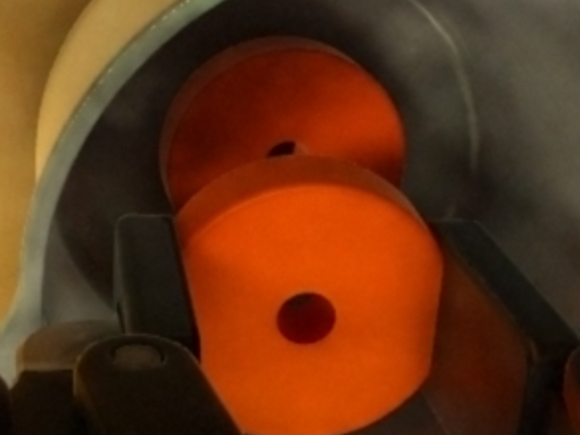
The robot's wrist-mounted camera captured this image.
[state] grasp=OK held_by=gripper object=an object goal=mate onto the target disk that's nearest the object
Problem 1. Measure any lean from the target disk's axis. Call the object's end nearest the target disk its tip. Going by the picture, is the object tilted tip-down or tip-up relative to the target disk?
tip-up
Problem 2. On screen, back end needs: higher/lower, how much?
Higher, 4°
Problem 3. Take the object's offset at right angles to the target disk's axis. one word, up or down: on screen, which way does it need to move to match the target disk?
up
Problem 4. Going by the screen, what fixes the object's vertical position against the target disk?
Bring it higher
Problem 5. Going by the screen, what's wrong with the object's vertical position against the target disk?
It's low
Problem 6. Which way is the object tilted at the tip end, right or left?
Right
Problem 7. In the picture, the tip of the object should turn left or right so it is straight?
left
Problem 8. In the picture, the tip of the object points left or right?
right
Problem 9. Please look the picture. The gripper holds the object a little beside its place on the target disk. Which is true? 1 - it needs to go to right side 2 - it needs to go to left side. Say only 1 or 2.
1
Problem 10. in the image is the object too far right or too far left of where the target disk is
too far left
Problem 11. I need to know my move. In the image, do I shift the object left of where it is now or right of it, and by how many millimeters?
Right of it, 7.0 mm
